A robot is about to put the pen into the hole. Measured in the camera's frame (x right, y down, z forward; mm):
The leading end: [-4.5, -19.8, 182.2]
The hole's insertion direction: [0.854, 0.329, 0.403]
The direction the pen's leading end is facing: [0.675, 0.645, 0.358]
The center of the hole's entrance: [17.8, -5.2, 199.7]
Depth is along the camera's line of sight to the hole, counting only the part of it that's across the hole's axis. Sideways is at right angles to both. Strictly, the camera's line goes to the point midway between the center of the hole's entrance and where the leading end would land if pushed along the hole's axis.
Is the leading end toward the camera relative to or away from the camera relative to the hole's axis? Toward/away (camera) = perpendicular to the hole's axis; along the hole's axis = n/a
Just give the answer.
Toward
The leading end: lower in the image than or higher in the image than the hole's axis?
Higher
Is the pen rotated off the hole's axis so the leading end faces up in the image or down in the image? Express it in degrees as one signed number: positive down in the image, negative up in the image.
+21
